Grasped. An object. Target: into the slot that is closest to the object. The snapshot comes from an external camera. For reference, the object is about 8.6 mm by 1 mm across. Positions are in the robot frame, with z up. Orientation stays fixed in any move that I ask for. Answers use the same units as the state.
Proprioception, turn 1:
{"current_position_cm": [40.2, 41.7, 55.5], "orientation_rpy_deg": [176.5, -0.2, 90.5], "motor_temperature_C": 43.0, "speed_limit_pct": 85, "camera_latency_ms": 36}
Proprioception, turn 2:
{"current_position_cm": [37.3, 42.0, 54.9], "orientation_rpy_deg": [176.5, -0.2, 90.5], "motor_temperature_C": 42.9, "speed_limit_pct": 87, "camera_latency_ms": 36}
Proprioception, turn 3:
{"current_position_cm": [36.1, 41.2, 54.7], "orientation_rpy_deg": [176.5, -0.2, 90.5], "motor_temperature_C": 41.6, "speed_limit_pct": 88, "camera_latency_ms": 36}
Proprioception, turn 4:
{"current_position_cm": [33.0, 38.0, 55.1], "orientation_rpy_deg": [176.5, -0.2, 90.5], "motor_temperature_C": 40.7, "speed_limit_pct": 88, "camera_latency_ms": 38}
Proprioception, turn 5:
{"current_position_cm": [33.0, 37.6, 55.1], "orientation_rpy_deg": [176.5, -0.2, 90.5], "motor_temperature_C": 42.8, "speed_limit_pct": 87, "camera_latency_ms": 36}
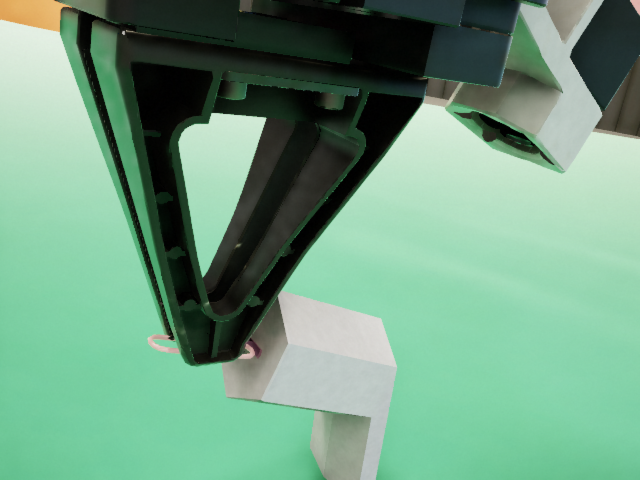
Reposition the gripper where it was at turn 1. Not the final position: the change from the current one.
[7.2, 4.1, 0.4]

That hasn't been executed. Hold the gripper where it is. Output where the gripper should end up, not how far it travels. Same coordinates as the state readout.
[33.0, 37.6, 55.1]

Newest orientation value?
[176.5, -0.2, 90.5]
